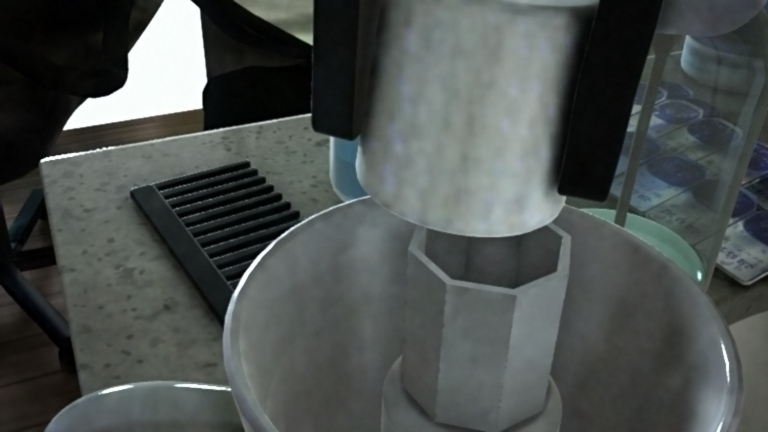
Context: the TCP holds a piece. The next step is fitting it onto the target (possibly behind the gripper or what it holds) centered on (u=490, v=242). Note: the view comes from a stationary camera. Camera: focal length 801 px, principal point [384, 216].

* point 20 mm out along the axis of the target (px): [503, 139]
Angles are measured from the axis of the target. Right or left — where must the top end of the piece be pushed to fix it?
It must be pushed to the left.
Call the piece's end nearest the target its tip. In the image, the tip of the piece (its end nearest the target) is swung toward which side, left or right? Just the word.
left
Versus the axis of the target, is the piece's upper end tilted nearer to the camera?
no
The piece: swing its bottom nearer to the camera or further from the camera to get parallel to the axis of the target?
further
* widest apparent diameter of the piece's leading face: 208 px
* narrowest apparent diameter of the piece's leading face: 88 px
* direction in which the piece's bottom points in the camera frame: [-0.13, 0.87, 0.47]
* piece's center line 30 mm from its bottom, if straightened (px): [473, 11]
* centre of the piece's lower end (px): [457, 189]
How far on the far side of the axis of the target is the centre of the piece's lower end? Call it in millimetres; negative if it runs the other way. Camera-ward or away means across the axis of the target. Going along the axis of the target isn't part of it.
-1.1
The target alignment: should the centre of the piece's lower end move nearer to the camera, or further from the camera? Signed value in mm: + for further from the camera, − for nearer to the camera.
1.1
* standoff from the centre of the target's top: 10.7 mm
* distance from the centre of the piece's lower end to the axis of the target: 6.5 mm
